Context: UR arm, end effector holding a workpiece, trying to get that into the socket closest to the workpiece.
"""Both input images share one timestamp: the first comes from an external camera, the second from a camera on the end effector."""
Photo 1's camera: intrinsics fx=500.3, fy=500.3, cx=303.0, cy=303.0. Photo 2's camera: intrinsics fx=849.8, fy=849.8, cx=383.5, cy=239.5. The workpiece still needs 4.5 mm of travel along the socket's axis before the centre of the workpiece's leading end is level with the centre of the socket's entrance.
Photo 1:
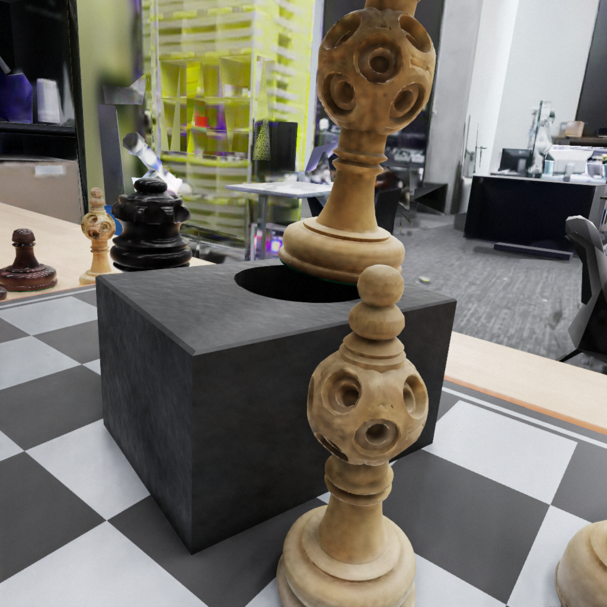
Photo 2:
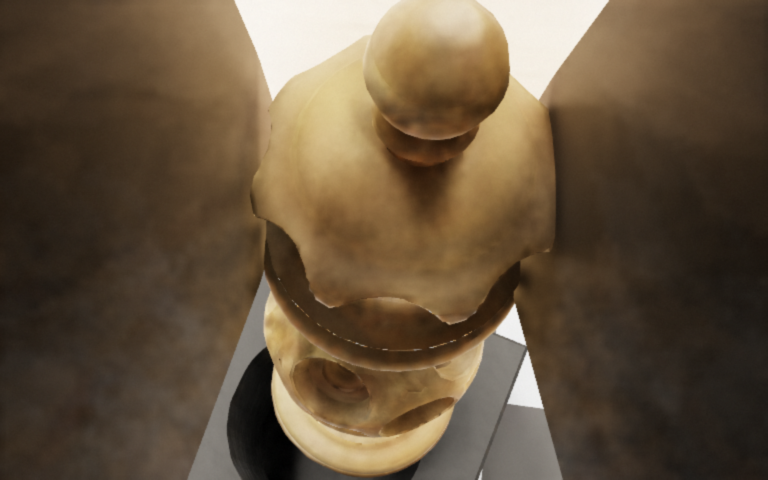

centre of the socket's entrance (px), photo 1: (303, 281)
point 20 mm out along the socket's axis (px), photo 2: (315, 406)
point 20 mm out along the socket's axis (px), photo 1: (309, 213)
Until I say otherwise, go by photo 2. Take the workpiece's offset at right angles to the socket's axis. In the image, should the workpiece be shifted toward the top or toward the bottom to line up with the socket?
Toward the bottom
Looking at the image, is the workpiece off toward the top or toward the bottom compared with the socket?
It's off toward the top of the image.
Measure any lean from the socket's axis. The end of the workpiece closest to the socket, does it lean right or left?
It leans left.
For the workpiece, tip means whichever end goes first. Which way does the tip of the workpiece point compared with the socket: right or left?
Left
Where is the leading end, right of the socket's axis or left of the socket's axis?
right
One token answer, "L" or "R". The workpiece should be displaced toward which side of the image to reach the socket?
L
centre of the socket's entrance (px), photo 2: (327, 419)
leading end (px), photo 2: (364, 382)
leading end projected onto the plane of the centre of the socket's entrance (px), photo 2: (365, 386)
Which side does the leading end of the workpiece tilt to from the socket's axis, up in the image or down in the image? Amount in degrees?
down, 0.6°
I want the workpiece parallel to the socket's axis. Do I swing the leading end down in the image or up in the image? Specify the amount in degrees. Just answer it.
up, 0.6°
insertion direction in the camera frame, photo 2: [0.04, 0.32, 0.95]
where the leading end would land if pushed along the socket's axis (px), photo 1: (337, 281)
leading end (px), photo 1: (339, 267)
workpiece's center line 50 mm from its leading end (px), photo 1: (371, 85)
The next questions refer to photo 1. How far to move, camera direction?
2.7 mm toward the camera.
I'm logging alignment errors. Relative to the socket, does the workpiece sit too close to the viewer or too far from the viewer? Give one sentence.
It sits too far from the viewer.
